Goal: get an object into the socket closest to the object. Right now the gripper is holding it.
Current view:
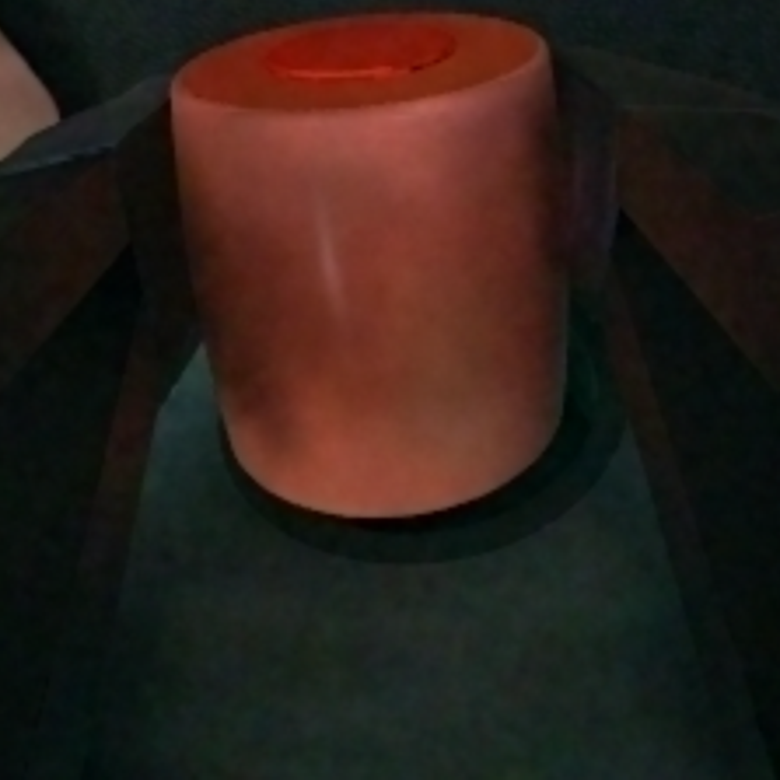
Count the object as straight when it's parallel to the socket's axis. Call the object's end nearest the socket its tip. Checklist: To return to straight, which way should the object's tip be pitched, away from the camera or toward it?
The tip should be pitched 10° away from the camera.
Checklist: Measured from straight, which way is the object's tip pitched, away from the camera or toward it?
The tip is pitched 10° toward the camera.
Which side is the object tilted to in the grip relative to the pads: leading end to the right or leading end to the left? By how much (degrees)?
Right, 1°
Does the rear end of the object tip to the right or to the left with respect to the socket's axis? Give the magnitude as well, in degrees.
Right, 1°
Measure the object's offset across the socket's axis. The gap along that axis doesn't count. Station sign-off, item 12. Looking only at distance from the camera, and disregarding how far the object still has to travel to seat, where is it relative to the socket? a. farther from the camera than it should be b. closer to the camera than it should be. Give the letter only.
b
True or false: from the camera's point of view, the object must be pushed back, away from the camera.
True
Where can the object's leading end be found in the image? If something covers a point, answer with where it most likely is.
(397, 405)
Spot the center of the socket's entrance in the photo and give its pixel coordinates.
(422, 385)
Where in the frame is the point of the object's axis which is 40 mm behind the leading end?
(360, 50)
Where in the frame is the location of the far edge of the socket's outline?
(406, 278)
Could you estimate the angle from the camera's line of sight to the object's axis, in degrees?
56°
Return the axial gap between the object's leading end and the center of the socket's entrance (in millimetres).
6 mm
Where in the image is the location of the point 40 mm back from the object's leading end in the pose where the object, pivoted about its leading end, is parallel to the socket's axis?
(353, 78)
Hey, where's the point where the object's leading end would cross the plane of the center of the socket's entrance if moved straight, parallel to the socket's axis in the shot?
(402, 444)
